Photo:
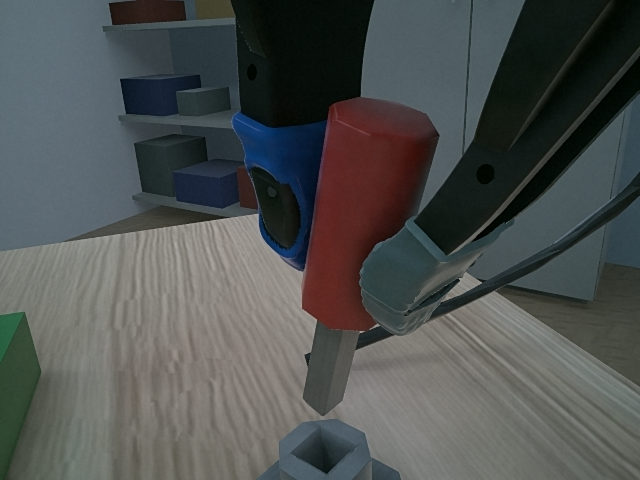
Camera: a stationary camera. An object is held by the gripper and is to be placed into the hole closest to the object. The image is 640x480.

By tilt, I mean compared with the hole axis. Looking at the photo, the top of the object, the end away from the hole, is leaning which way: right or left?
right
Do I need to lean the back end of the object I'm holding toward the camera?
No.
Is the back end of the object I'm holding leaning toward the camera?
Yes.
